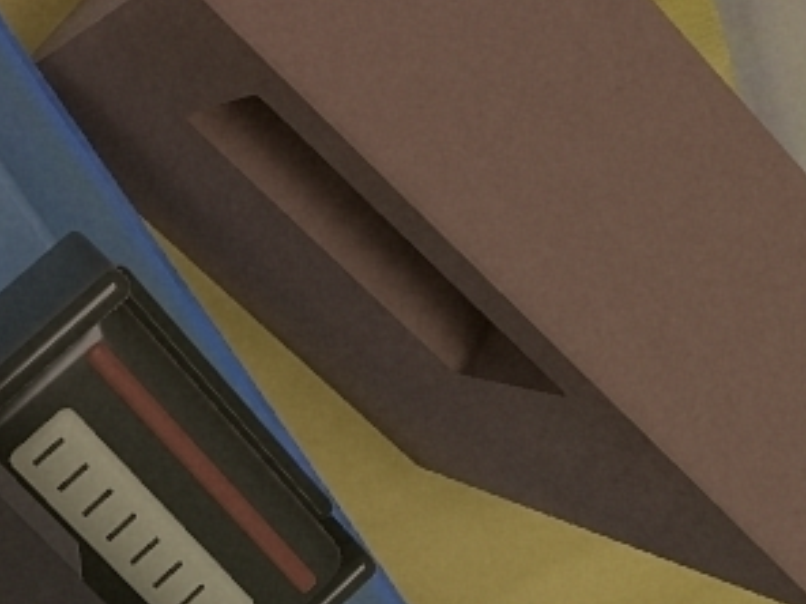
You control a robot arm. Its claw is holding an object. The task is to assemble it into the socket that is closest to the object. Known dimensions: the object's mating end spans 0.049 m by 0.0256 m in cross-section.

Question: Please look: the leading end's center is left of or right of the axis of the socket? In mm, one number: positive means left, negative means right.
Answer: 2
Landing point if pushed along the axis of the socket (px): (353, 240)
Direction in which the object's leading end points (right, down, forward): [0.74, -0.66, 0.12]
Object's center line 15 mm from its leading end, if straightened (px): (152, 489)
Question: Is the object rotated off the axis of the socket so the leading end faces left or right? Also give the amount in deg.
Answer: 9 deg right
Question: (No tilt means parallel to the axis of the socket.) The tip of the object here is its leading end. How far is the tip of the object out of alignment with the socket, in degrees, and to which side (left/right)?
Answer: 9 degrees, right
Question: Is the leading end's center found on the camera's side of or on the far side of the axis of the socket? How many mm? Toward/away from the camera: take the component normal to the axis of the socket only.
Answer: 1 mm to the far side
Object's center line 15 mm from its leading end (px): (137, 474)
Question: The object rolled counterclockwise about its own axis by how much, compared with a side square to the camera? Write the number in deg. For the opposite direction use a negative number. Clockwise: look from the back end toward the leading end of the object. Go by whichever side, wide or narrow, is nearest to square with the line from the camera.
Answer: -24
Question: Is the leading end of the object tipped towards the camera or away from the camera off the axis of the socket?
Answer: Towards
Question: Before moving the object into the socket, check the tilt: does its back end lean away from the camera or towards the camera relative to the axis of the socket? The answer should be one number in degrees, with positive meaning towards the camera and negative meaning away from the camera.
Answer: -5
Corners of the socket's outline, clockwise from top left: (182, 115), (256, 93), (570, 398), (455, 373)
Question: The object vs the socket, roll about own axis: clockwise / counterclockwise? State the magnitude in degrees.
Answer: 6 deg clockwise
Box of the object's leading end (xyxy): [83, 221, 388, 562]
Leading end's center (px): (233, 388)
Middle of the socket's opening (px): (368, 251)
